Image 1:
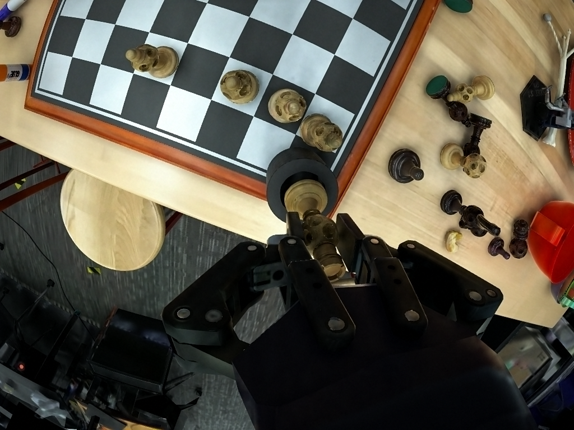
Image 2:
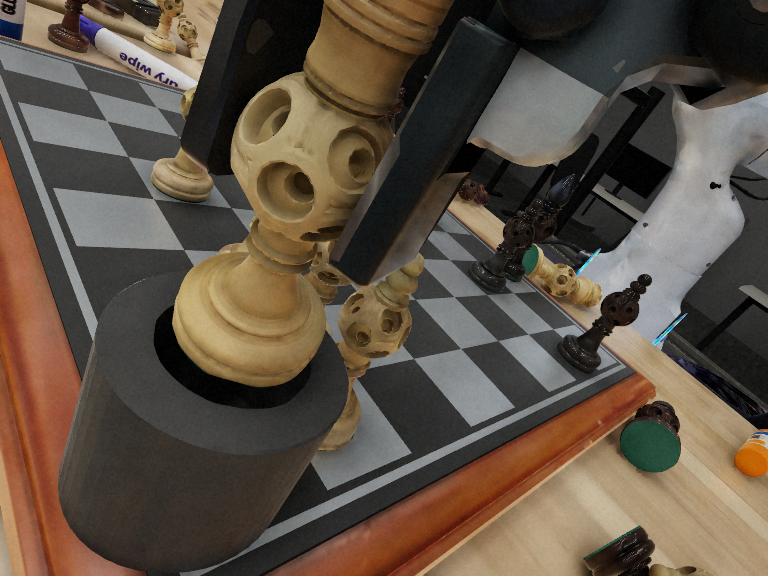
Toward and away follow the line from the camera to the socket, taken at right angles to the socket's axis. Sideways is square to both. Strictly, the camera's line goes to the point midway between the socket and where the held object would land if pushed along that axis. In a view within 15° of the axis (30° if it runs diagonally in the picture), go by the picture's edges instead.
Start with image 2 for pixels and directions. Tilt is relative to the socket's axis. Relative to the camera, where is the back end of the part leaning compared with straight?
Toward the camera
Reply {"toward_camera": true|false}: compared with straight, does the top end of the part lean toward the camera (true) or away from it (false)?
{"toward_camera": true}
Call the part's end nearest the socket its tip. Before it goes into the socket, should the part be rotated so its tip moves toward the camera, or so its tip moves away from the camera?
It should be rotated so its tip moves toward the camera.
